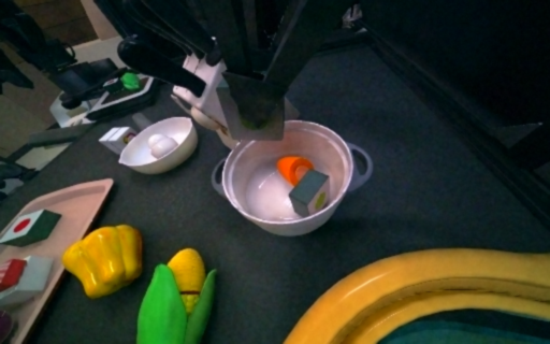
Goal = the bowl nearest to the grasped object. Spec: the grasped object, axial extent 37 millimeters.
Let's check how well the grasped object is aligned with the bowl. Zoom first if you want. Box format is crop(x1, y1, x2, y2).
crop(140, 60, 420, 340)
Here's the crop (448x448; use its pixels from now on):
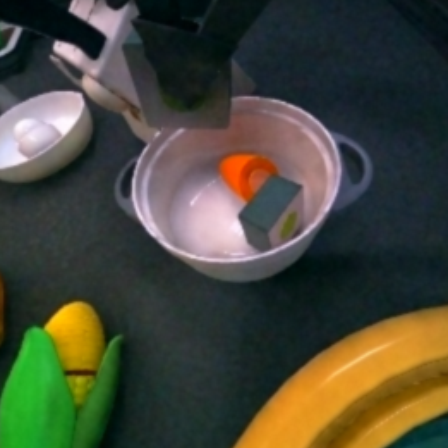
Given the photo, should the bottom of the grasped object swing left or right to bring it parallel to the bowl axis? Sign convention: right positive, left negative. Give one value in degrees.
8.0
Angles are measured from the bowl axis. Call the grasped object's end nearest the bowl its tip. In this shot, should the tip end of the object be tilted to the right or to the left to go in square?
It should be tilted to the right.
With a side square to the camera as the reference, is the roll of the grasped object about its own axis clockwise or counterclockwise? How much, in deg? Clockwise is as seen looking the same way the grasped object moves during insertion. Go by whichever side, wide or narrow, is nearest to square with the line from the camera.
clockwise, 13.6°
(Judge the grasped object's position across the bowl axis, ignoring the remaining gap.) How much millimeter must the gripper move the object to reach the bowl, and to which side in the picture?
12.3 mm to the right
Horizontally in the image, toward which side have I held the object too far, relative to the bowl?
The left.
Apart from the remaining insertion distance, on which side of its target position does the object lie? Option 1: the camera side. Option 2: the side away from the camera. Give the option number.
2
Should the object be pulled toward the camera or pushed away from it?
pulled
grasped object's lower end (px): (191, 114)
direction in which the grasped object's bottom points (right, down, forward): [0.05, 0.61, 0.79]
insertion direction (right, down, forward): [0.19, 0.60, 0.78]
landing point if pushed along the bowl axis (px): (207, 162)
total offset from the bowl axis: 12.7 mm
